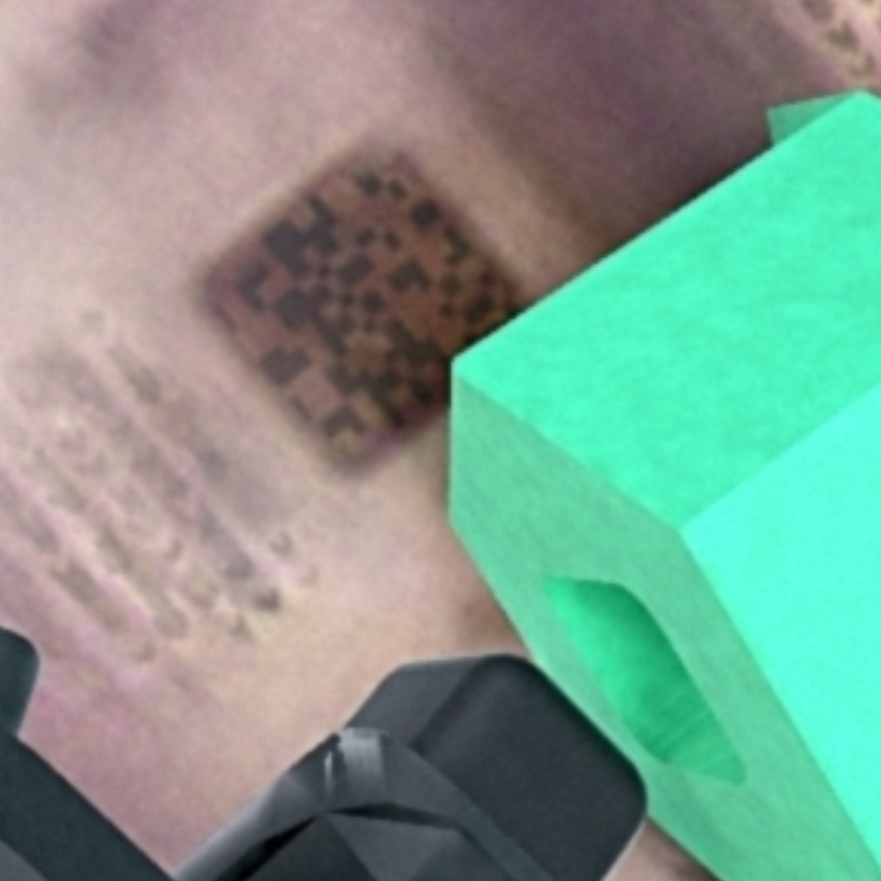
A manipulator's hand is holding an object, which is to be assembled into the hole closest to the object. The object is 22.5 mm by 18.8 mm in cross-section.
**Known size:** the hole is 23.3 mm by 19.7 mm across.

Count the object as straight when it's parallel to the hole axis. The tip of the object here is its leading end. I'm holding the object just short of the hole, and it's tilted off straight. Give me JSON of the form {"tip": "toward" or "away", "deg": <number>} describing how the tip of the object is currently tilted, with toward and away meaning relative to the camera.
{"tip": "away", "deg": 7}
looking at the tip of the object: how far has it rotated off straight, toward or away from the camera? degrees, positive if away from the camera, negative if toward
+7°
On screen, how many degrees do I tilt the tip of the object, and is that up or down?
15°, down
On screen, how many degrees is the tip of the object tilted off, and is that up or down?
15°, up
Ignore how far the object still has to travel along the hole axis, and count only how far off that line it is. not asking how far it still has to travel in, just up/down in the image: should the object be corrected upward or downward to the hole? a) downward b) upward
a
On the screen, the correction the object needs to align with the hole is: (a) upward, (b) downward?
(b) downward
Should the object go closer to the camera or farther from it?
Farther
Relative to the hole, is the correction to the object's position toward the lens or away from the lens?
Away from the lens
